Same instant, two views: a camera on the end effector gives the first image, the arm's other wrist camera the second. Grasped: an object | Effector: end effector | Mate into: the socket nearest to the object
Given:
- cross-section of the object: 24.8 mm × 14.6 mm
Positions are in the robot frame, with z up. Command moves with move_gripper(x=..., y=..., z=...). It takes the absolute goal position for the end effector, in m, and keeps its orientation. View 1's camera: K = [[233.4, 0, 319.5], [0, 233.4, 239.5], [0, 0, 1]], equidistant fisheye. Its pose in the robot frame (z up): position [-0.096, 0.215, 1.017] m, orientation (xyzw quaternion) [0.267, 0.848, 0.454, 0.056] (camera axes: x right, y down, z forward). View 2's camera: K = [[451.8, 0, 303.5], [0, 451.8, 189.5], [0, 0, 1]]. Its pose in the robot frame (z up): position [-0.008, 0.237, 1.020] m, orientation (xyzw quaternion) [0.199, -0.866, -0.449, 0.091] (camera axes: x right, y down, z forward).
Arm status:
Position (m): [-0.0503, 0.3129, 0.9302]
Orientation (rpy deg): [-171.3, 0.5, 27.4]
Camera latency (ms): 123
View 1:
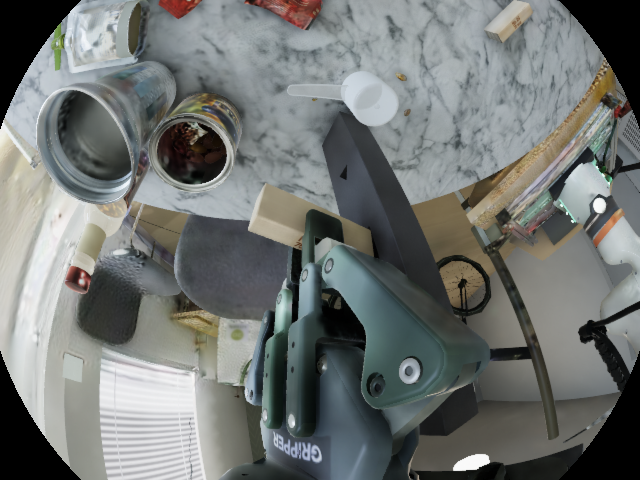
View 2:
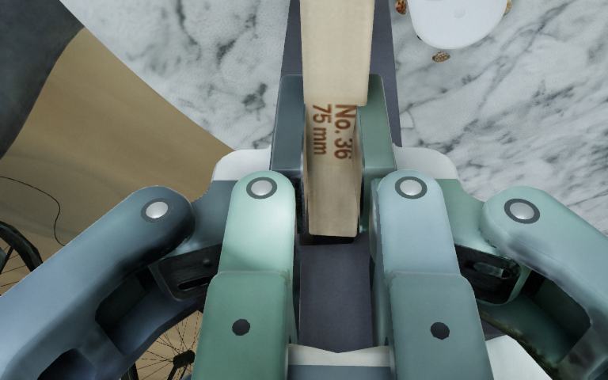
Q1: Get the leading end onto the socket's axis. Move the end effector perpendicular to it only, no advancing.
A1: move_gripper(x=-0.0478, y=0.3148, z=0.9271)
